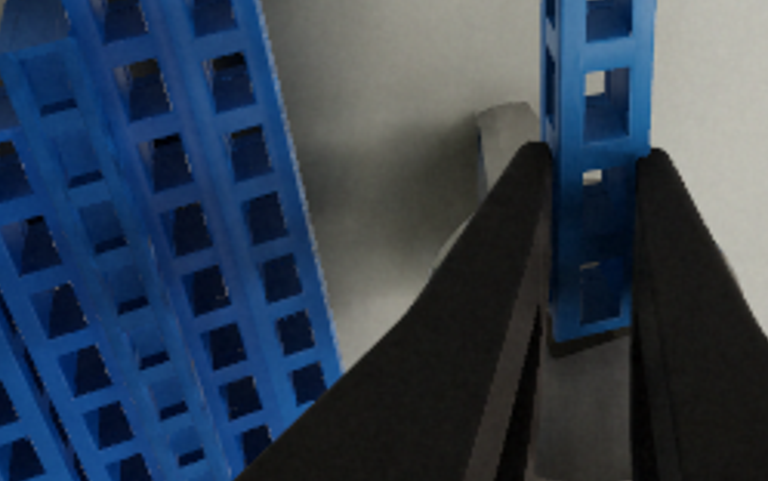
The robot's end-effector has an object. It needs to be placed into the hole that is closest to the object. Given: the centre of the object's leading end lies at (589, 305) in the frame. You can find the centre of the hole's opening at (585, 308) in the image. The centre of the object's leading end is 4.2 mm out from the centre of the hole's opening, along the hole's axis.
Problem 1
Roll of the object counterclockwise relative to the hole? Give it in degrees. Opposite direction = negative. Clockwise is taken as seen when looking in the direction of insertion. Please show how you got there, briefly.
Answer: Across its leading end, its midline runs from (547, 315) to (631, 295)
Matched to the hole, that would run from (548, 318) to (630, 293)
So it's rolled about 4° clockwise
So: -4

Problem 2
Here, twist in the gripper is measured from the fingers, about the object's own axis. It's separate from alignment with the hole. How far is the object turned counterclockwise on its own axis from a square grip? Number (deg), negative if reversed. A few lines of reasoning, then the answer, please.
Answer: Across its leading end, its midline runs from (547, 315) to (631, 295)
Square in the fingers, that would run from (545, 303) to (633, 308)
So it's rolled about 19° counterclockwise
So: 19

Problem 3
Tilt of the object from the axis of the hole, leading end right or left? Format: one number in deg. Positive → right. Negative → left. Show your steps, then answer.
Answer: Leading end at (589, 305)
30 mm back along its center line: (595, 75)
If it were straight, that would be at (604, 101)
The difference has a component of 11.1 px left
At about 10.05 px/mm, that's 11.1 / 10.05 = 1.1 mm
Its back end leans asin(1.1 / 30) = 2° that way, so its leading end points right
So: 2

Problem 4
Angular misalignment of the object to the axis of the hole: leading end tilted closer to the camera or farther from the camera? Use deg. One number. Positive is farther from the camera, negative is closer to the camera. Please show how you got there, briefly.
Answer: Leading end at (589, 305)
30 mm back along its center line: (595, 75)
If it were straight, that would be at (604, 101)
The difference has a component of 27.7 px farther from the camera
At about 7.17 px/mm, that's 27.7 / 7.17 = 3.9 mm
Its back end leans asin(3.9 / 30) = 7° that way, so its leading end points closer to the camera
So: -7

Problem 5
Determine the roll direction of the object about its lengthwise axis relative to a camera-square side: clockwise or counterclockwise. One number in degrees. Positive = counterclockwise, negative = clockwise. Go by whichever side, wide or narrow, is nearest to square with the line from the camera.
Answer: 18

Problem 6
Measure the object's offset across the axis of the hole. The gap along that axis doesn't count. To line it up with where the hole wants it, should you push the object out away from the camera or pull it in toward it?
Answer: Push out

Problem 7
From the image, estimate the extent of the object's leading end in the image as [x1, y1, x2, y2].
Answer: [538, 269, 643, 345]

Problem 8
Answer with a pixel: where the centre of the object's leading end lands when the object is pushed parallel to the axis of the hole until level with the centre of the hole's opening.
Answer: (587, 330)
